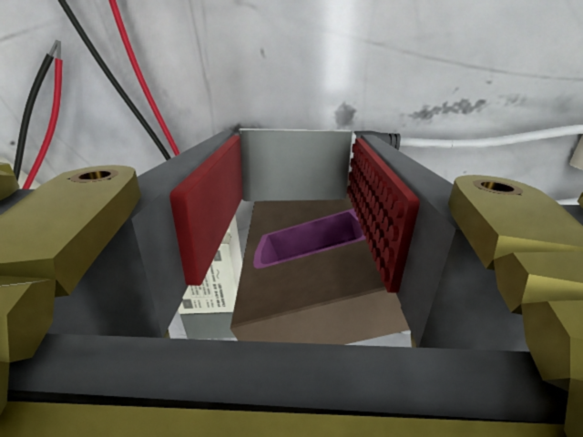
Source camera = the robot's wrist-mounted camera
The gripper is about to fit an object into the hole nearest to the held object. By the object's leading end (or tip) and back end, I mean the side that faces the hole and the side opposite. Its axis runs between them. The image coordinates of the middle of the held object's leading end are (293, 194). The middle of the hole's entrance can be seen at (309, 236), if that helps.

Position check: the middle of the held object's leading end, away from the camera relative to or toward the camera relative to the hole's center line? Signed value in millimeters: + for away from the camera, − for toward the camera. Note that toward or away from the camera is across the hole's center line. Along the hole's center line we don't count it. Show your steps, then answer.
Leading end at (293, 194), hole at (309, 236)
Gap along the axis ≈ 22.0 mm
Pushed straight in, it lands at (309, 237)
Its miss has a component of 0.7 px toward the camera
Scale that way ≈ 1.29 px/mm
Offset = 0.7 / 1.29 = 0.5 mm
Final answer: -0.5

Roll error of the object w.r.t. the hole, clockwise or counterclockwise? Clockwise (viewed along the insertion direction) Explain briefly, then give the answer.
Across its leading end, its midline runs from (242, 195) to (341, 193)
Matched to the hole, that would run from (242, 193) to (343, 195)
So it's rolled about 8° counterclockwise
Final answer: Counterclockwise

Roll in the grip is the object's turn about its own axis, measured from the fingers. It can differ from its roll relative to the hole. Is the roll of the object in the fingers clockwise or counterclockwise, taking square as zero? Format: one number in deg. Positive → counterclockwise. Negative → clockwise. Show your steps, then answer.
Across its leading end, its midline runs from (242, 195) to (341, 193)
Square in the fingers, that would run from (242, 192) to (343, 195)
So it's rolled about 9° counterclockwise
Final answer: +9

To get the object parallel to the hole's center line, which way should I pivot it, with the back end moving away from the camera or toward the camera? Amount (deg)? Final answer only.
7 degrees toward
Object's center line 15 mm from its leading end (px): (294, 156)
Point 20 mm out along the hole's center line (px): (294, 197)
